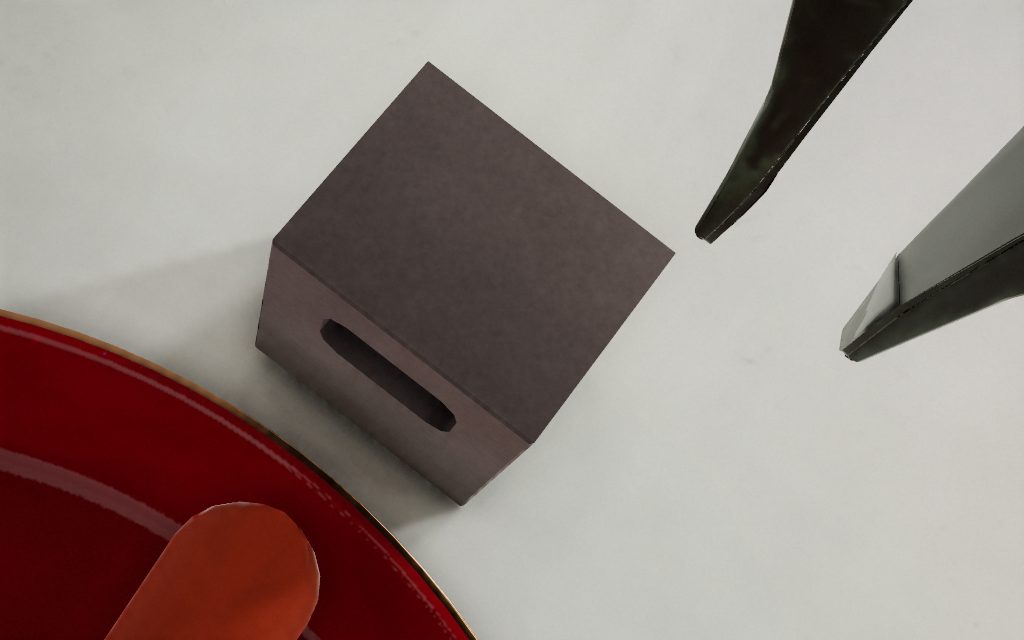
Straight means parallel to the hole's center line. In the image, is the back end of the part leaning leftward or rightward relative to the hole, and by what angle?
Rightward, 4°

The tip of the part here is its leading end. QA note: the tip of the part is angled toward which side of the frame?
Left

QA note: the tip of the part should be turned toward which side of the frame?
Right

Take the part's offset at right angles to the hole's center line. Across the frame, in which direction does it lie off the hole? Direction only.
right

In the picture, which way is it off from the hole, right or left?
right

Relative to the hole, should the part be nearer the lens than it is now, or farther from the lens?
Nearer

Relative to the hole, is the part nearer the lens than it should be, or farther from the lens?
Farther
